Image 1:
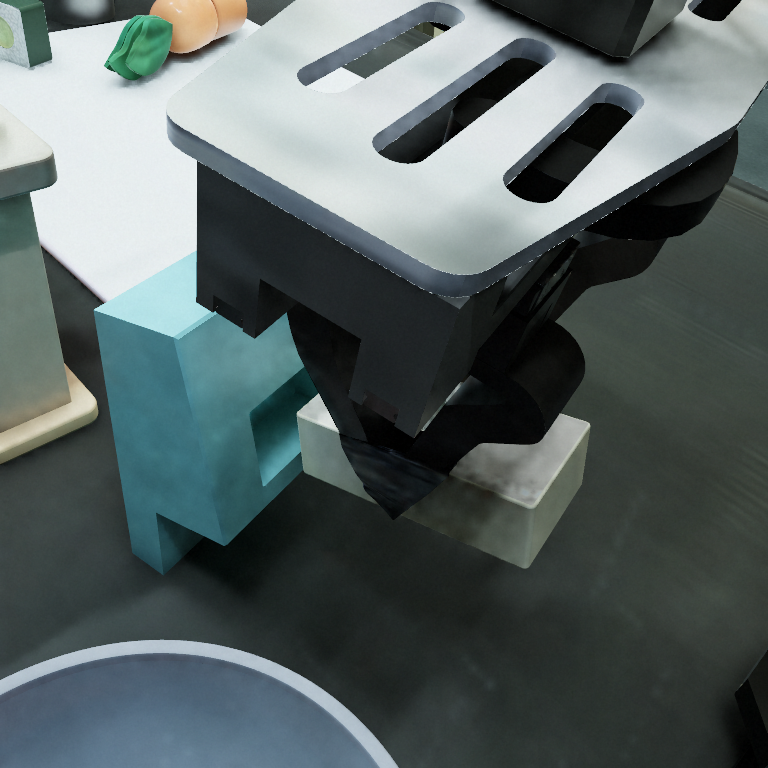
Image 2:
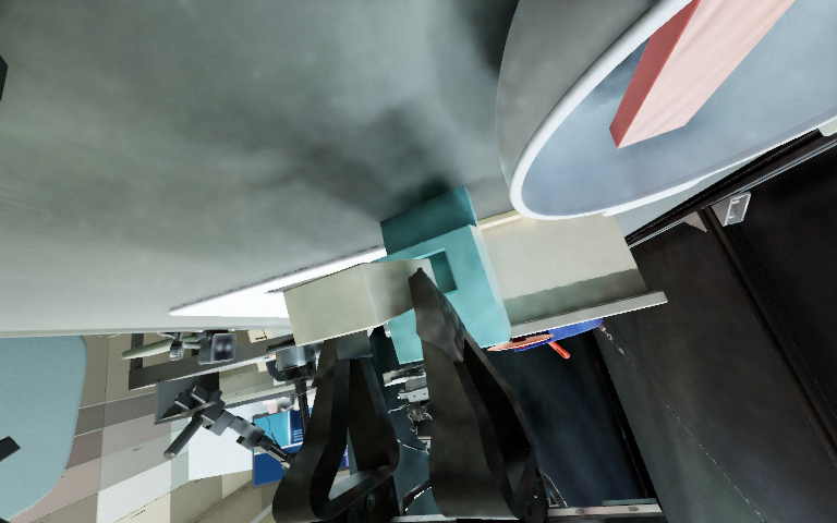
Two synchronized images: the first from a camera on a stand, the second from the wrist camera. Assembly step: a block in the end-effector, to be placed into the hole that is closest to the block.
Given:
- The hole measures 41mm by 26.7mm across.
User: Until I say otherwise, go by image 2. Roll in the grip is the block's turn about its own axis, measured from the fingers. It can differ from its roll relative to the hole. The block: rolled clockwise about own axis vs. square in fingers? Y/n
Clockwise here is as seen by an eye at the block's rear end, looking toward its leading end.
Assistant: Yes
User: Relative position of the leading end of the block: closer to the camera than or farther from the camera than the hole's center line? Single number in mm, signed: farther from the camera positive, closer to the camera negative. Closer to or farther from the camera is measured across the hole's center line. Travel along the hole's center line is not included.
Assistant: 4.5
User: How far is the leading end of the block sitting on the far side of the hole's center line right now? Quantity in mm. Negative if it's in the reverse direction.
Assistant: 4.5
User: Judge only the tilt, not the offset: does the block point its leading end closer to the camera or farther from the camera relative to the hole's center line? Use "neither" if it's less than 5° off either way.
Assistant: neither
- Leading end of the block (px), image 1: (334, 410)
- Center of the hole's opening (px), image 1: (301, 411)
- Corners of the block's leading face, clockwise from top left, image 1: (293, 412), (366, 351), (369, 407), (300, 472)
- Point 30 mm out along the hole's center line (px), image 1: (389, 443)
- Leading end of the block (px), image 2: (407, 284)
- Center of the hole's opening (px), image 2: (419, 279)
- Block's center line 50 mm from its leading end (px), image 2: (358, 298)
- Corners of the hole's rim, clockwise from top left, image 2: (384, 268), (444, 247), (458, 291), (397, 309)
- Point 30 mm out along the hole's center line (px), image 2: (397, 286)
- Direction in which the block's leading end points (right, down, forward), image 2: [0.36, -0.03, 0.93]
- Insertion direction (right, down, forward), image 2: [0.37, -0.05, 0.93]
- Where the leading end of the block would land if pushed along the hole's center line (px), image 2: (413, 282)
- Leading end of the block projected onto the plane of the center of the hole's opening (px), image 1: (310, 401)
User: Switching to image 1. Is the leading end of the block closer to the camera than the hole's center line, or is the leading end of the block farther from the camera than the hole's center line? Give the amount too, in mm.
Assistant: Farther, 2.9 mm
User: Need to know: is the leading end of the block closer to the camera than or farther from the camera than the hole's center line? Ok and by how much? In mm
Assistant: Farther, 2.9 mm
